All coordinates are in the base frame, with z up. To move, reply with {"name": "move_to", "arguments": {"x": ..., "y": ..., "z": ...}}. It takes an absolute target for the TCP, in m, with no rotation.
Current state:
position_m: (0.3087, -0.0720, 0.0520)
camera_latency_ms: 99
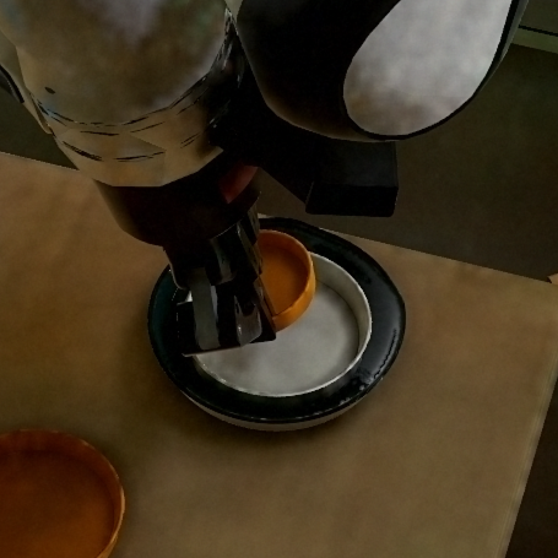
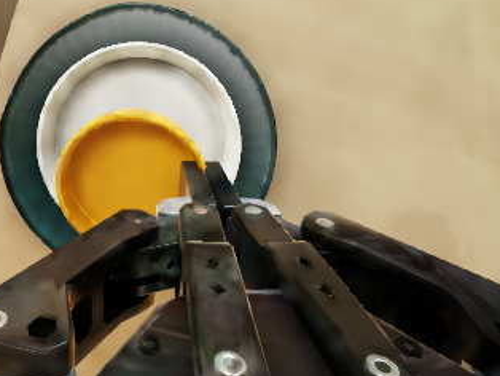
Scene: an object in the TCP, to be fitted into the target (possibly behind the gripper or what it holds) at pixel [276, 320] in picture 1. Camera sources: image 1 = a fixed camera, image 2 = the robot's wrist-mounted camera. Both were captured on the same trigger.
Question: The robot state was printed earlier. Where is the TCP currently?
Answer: (0.3087, -0.0720, 0.0520)

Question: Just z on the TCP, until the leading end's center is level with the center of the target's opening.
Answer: {"name": "move_to", "arguments": {"x": 0.3087, "y": -0.0720, "z": 0.0290}}
